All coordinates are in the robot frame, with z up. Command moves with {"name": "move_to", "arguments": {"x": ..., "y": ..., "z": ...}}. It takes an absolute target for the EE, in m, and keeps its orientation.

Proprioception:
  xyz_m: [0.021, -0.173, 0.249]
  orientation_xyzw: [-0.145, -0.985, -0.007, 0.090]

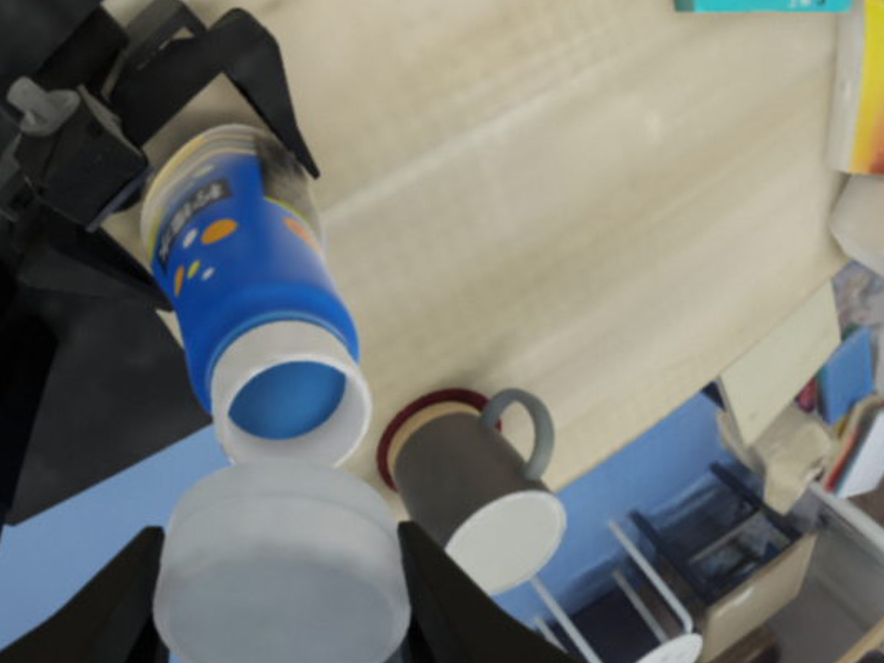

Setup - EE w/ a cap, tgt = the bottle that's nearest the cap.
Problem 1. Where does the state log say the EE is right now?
[0.021, -0.173, 0.249]

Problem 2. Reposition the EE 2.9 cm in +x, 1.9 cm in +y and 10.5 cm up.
{"name": "move_to", "arguments": {"x": 0.050, "y": -0.154, "z": 0.354}}

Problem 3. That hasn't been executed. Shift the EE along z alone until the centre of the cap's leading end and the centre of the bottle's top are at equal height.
{"name": "move_to", "arguments": {"x": 0.021, "y": -0.173, "z": 0.217}}
